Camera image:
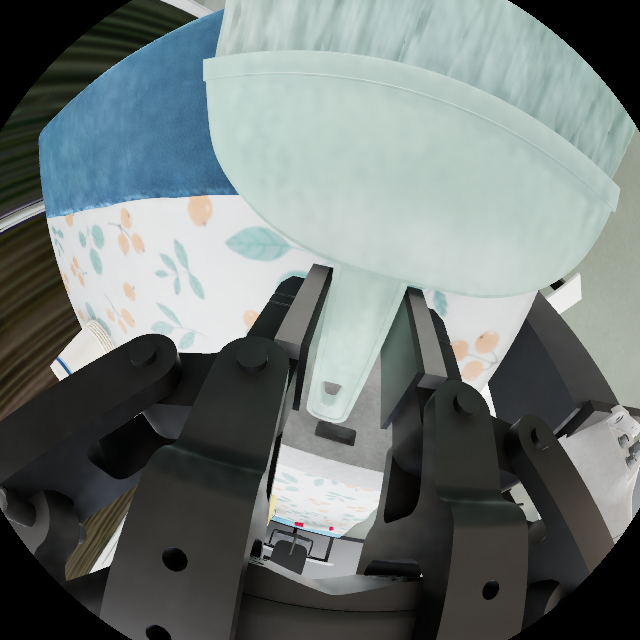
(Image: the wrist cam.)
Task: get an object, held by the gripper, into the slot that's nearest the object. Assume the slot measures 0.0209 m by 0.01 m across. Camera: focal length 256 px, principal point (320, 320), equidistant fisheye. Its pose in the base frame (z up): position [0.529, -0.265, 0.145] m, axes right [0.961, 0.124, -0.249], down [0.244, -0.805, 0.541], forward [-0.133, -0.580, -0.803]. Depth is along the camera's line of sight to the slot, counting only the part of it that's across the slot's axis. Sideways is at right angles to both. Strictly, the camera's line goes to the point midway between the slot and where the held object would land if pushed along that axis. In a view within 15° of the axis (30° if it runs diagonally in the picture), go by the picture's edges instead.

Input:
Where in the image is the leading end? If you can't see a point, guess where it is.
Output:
(325, 413)

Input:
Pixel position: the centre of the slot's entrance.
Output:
(336, 433)

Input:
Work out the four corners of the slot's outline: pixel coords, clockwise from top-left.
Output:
(319, 419), (357, 430), (353, 446), (313, 435)

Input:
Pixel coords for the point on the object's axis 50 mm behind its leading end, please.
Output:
(355, 337)

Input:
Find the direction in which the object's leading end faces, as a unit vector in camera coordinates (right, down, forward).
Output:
[-0.17, 0.76, 0.63]

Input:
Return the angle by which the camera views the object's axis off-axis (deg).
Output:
31°

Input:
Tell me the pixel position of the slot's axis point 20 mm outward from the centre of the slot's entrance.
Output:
(345, 412)

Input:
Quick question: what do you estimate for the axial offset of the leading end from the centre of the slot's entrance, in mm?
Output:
15.1 mm

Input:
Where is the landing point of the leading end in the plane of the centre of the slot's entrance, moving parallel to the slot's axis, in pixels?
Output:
(320, 428)

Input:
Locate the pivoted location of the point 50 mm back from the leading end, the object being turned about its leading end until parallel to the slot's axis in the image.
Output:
(353, 331)

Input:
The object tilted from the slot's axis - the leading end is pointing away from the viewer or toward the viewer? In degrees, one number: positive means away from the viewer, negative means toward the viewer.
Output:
3

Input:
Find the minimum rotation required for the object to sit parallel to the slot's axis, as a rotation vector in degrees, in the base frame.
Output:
[-3, 0, 1]

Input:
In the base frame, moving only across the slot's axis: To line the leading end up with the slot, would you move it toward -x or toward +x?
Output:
+x

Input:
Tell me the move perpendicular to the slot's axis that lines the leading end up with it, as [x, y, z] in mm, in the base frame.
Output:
[8.3, -0.4, -0.3]

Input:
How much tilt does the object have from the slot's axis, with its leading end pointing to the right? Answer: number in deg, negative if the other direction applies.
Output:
-1

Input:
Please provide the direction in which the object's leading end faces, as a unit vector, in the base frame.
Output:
[-0.07, -1.00, -0.05]
